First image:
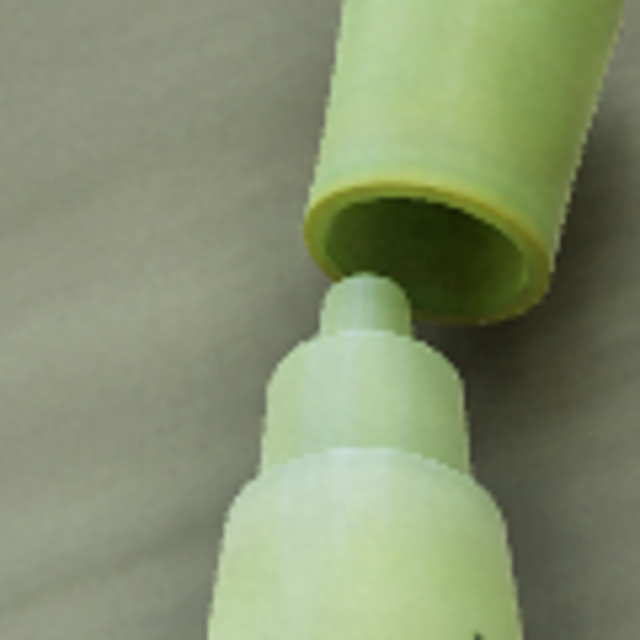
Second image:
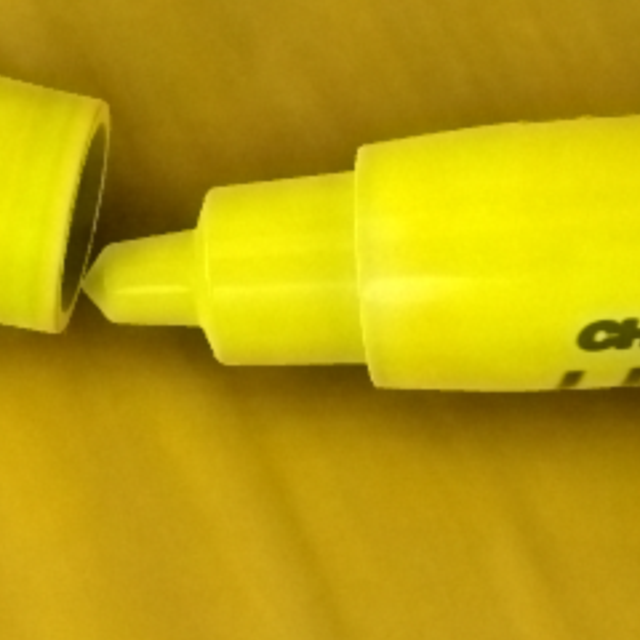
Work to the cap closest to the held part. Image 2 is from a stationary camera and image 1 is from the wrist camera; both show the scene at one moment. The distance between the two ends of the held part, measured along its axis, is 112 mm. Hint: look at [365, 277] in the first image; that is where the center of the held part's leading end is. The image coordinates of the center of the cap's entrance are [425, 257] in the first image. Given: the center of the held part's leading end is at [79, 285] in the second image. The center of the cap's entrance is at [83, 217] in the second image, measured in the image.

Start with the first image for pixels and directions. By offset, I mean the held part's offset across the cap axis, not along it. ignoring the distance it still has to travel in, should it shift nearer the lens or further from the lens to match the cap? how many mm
nearer the lens, 3.0 mm
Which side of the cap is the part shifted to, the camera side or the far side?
The far side, 3.0 mm.
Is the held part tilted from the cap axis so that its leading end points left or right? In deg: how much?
Left, 10°
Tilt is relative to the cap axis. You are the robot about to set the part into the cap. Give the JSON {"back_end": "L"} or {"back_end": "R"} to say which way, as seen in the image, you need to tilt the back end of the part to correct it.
{"back_end": "L"}
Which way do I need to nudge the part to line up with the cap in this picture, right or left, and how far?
Right, 3.3 mm
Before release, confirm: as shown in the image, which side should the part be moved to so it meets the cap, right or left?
Right
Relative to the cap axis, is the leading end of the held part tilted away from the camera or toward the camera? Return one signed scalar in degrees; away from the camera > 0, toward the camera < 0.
11
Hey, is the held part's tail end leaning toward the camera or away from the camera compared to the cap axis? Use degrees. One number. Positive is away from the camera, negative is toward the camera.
-11
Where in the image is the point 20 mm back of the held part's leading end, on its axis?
[365, 544]
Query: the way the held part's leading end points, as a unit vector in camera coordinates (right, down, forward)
[0.05, -0.64, 0.76]
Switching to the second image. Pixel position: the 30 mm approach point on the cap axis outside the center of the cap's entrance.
[529, 306]
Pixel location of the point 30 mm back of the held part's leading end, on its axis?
[533, 255]
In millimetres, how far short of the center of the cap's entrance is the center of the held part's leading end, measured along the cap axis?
0.7 mm
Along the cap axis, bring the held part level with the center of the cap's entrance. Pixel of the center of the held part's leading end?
[69, 283]
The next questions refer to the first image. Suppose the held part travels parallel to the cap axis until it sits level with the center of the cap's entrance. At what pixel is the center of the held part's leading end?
[368, 268]
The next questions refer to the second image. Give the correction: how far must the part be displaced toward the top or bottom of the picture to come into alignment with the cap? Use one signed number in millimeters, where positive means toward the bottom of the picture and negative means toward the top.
-4.4 mm
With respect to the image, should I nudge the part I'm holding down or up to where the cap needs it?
up
